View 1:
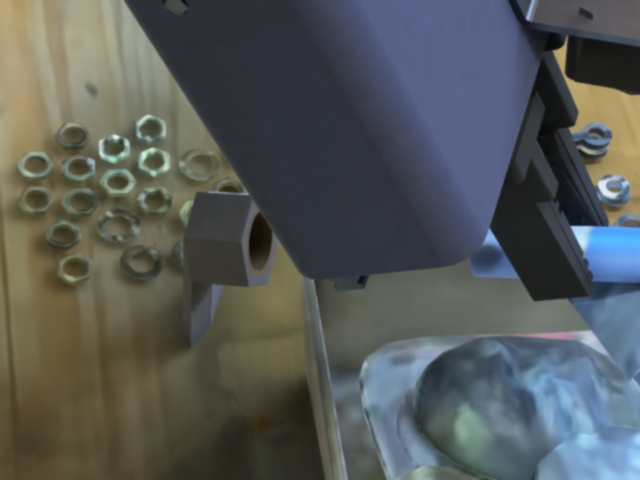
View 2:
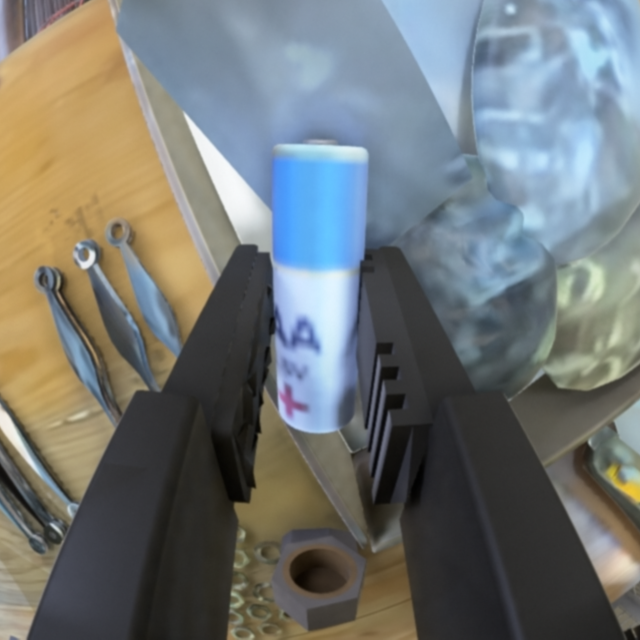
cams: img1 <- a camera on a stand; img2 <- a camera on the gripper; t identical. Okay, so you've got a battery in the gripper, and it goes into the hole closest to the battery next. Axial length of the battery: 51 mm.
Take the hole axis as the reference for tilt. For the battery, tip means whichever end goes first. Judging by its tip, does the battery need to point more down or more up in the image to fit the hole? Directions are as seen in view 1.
up
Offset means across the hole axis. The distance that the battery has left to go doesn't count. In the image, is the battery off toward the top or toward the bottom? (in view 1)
Top
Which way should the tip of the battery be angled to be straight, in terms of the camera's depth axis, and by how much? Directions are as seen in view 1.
Toward the camera, 3°
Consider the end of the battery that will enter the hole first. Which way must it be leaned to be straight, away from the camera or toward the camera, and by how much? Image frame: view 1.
Toward the camera, 3°
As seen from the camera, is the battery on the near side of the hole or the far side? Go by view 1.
near
